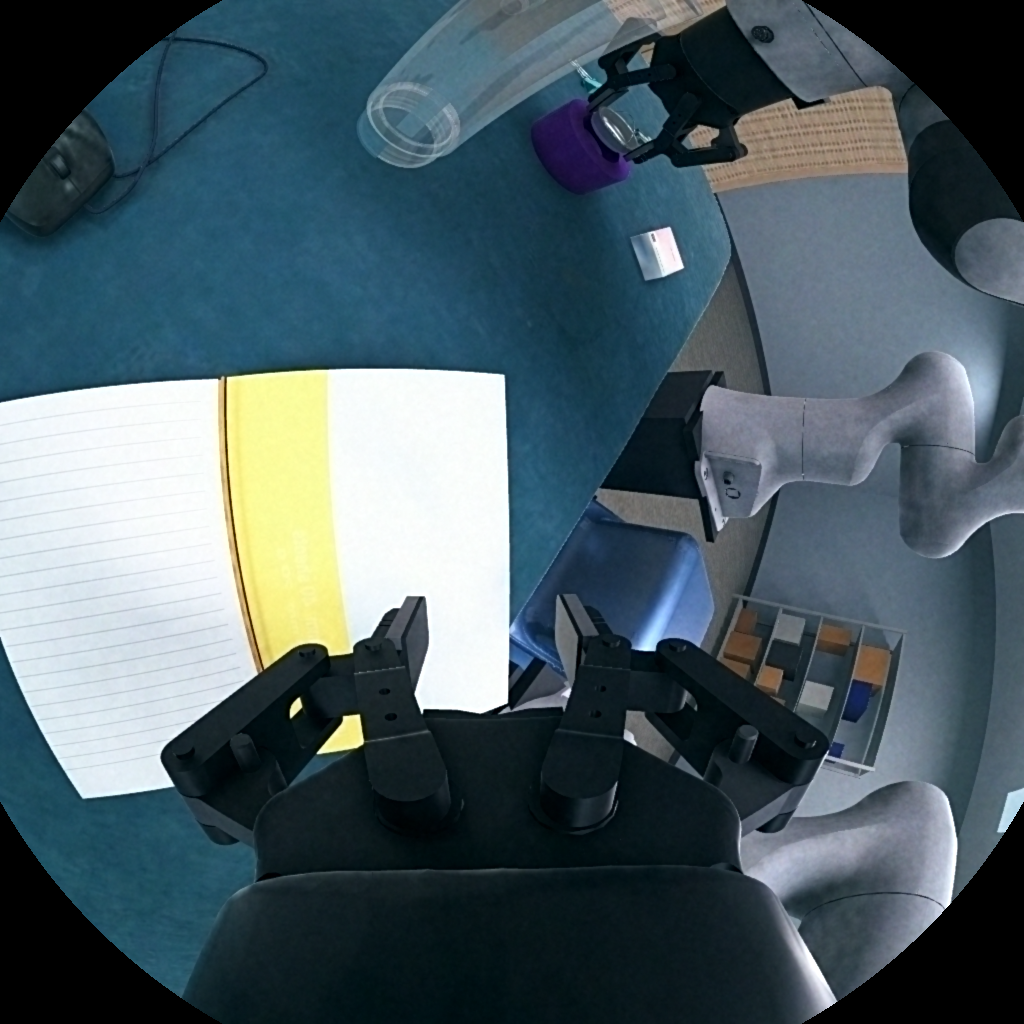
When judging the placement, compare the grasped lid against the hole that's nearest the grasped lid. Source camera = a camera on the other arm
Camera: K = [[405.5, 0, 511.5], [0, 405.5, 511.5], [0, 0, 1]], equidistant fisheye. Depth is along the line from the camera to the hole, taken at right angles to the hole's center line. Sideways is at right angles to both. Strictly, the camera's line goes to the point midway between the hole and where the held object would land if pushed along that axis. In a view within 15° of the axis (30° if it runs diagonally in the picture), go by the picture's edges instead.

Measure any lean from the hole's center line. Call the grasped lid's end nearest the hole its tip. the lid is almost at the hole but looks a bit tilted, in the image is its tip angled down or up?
its tip is angled down.
